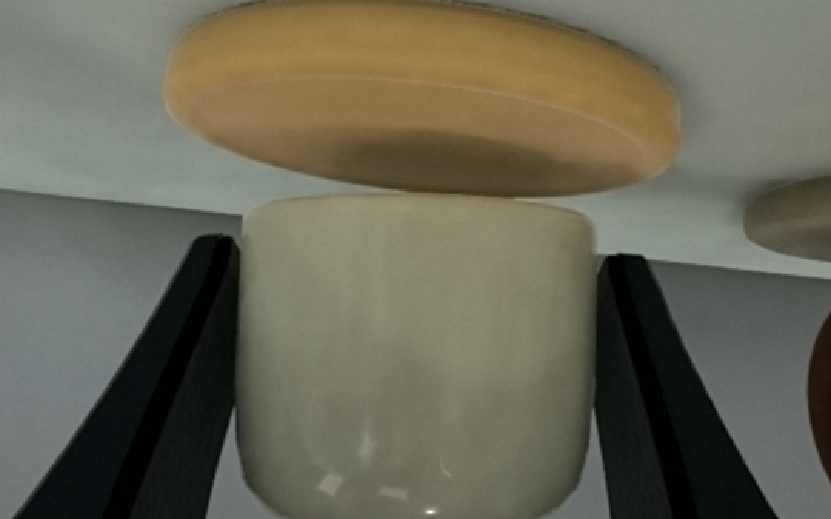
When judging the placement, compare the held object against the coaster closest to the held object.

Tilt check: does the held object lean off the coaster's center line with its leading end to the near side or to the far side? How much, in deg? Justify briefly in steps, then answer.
Leading end at (422, 220)
30 mm back along its center line: (413, 422)
If it were straight, that would be at (400, 422)
The difference has a component of 0.0 px to the far side
At about 1.01 px/mm, that's 0.0 / 1.01 = 0.0 mm
Its tail end leans asin(0.0 / 30) = 0° that way
Final answer: 0°
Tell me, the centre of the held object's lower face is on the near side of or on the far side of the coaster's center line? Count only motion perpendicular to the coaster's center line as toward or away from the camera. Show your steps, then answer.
Leading end at (422, 220), coaster at (422, 145)
Gap along the axis ≈ 9.6 mm
Pushed straight on, it lands at (428, 163)
Its miss has a component of 16.4 px to the far side
Scale that way ≈ 1.42 px/mm
Offset = 16.4 / 1.42 = 11.5 mm
Final answer: far side
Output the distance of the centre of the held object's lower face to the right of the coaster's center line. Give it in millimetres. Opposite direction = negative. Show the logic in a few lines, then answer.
Leading end at (422, 220), coaster at (422, 145)
Gap along the axis ≈ 9.6 mm
Pushed straight on, it lands at (428, 163)
Its miss has a component of 7.8 px right
Scale that way ≈ 6.34 px/mm
Offset = 7.8 / 6.34 = 1.2 mm
Final answer: 1.2
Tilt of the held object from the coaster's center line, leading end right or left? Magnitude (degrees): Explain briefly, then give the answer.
Leading end at (422, 220)
30 mm back along its center line: (413, 422)
If it were straight, that would be at (400, 422)
The difference has a component of 13.0 px right
At about 6.71 px/mm, that's 13.0 / 6.71 = 1.9 mm
Its tail end leans asin(1.9 / 30) = 4° that way, so its leading end points left
Final answer: left, 4°
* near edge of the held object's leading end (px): (426, 191)
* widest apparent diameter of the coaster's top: 519 px
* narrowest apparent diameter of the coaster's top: 132 px
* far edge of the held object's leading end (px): (419, 238)
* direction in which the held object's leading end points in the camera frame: [0.03, -0.96, 0.29]
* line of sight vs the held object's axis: 83°
